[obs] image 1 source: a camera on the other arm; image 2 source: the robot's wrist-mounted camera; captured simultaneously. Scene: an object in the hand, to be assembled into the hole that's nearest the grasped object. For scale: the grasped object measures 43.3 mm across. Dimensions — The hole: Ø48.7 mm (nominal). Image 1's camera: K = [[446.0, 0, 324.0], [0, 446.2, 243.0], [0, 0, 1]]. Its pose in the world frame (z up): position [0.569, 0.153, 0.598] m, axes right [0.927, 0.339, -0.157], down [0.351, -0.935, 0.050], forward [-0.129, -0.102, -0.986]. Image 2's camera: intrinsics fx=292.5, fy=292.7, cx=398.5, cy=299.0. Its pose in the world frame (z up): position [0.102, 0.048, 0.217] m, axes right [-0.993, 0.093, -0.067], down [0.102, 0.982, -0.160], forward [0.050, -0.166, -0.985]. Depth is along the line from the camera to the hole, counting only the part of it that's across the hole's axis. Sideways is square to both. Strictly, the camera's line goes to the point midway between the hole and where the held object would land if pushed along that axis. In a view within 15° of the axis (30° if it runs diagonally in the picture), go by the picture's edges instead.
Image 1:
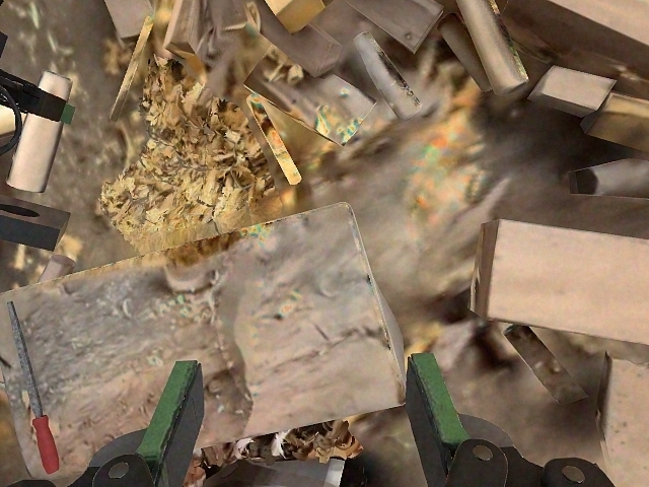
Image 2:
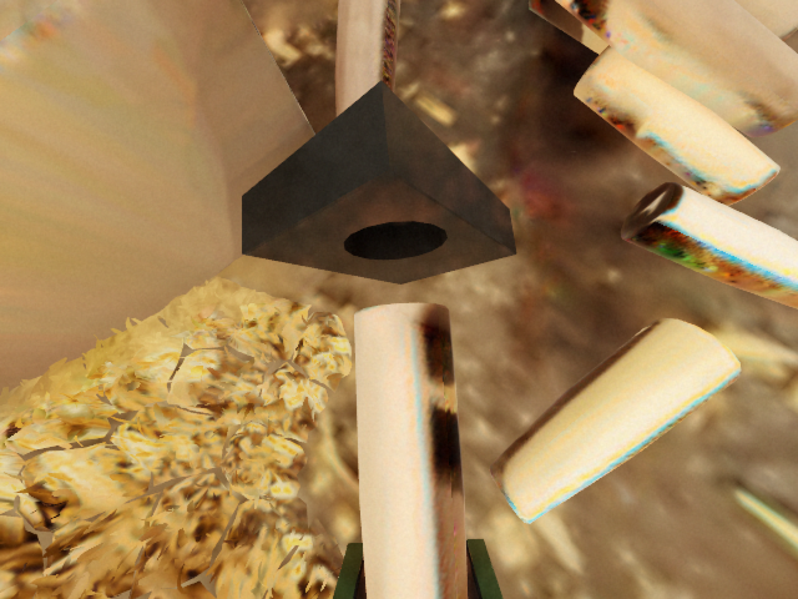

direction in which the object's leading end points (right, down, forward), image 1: [-0.37, 0.92, 0.13]
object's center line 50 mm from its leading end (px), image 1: [36, 150]
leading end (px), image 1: [25, 187]
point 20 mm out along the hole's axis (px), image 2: [399, 284]
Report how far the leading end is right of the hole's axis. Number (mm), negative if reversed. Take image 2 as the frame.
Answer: 0
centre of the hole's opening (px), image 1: [18, 210]
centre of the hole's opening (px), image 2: [395, 243]
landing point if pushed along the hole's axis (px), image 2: [395, 244]
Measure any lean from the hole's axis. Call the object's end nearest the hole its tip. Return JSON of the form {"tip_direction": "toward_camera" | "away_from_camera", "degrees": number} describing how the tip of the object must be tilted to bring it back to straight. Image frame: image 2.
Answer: {"tip_direction": "toward_camera", "degrees": 2}
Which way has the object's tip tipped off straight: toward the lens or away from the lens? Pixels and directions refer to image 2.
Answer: Away from the lens, by 2°.
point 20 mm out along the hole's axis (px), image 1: [22, 196]
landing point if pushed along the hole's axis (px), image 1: [18, 210]
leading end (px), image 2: [401, 311]
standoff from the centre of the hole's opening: 32 mm
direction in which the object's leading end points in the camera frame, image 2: [-0.06, -0.98, 0.19]
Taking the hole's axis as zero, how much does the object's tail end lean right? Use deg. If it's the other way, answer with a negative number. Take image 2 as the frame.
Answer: -2
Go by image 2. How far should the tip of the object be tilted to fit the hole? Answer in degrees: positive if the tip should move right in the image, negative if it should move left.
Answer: -2°
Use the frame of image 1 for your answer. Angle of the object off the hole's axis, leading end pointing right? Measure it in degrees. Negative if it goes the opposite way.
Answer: 0
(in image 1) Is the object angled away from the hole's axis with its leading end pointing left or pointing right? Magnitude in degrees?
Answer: 0°
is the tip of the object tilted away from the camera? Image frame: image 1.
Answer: yes
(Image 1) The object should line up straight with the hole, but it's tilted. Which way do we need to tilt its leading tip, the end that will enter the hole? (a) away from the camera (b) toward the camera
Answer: b
